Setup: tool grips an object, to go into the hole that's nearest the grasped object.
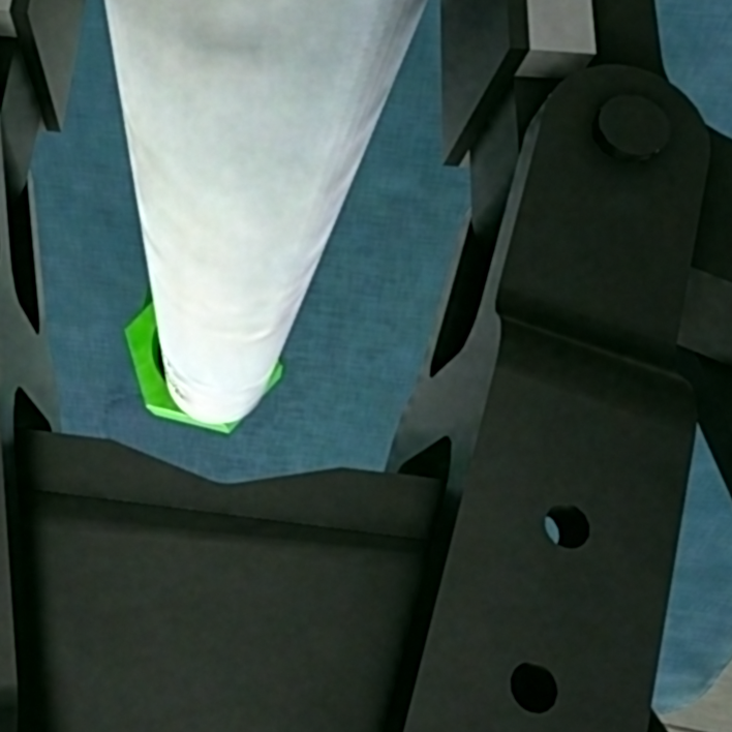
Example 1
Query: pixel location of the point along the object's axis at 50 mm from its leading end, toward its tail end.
[219, 346]
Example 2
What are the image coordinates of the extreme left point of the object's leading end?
[166, 373]
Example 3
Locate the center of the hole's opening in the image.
[202, 346]
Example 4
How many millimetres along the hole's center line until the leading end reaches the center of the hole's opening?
Hard to tell from nearly end-on: probably 0 to 19 mm. A side view would settle it.
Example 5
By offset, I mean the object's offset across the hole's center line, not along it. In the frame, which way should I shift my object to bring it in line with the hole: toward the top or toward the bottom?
top
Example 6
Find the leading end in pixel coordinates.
[216, 372]
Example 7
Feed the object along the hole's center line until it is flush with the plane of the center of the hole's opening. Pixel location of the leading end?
[216, 374]
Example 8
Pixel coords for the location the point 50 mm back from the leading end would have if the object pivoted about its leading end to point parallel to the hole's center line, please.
[210, 353]
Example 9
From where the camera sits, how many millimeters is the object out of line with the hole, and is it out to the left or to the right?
5 mm, to the right
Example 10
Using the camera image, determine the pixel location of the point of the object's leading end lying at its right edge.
[266, 372]
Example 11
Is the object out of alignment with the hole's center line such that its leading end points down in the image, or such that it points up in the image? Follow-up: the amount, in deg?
Down, 3 degrees
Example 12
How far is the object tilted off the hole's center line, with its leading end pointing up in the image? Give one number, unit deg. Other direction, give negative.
-3
